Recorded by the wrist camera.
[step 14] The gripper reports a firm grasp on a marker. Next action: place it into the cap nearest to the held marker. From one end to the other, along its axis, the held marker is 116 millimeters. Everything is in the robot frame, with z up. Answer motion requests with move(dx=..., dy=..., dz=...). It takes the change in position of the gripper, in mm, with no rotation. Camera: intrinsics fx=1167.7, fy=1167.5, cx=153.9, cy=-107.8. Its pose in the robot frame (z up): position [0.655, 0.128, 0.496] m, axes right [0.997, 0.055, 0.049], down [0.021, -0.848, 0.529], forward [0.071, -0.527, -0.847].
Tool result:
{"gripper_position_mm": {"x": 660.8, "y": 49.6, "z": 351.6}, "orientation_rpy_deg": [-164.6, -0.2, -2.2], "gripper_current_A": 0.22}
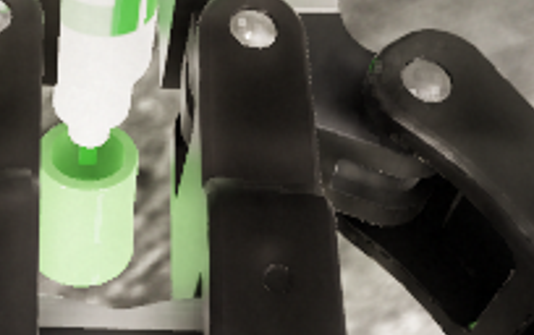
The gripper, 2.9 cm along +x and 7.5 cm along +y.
move(dx=29.0, dy=75.0, dz=0.0)
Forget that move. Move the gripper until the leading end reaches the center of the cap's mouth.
move(dx=0.2, dy=-1.5, dz=-2.5)
